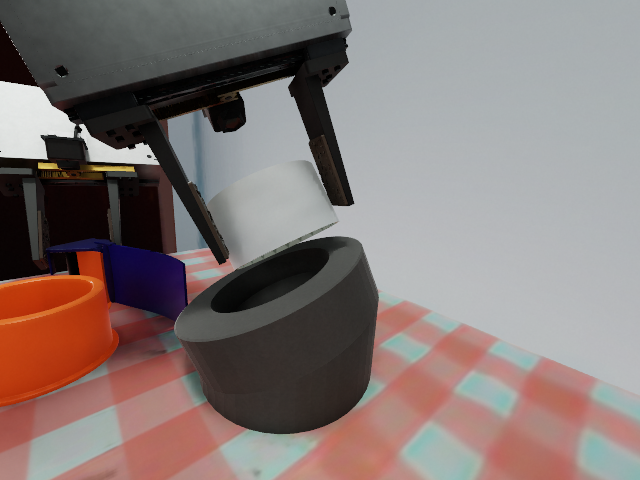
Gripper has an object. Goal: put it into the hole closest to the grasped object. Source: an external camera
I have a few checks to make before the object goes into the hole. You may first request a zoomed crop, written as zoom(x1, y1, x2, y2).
zoom(110, 150, 360, 400)
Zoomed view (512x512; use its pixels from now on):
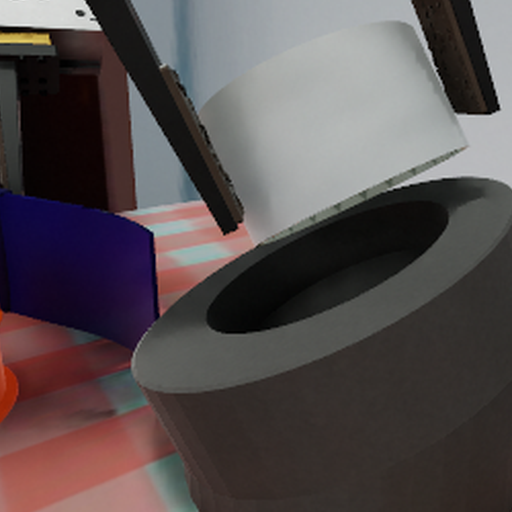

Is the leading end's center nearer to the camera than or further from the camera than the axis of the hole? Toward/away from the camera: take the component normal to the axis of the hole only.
Further

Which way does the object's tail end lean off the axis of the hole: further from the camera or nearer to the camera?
Further

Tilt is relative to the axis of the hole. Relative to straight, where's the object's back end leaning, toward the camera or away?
It's leaning away from the camera.

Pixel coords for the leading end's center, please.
[365, 196]

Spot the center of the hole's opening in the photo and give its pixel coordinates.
[330, 257]

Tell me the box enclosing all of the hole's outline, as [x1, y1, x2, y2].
[205, 200, 448, 333]

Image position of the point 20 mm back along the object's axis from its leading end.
[340, 144]

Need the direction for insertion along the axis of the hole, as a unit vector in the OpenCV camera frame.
[0.35, 0.90, 0.25]

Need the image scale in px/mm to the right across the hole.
3.1

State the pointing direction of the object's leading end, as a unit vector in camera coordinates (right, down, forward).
[0.43, 0.90, -0.01]

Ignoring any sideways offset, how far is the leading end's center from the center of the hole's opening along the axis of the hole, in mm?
12.0 mm

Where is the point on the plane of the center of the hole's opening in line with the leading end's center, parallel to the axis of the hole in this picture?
[378, 226]

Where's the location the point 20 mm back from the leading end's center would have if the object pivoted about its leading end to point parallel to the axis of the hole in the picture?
[343, 142]
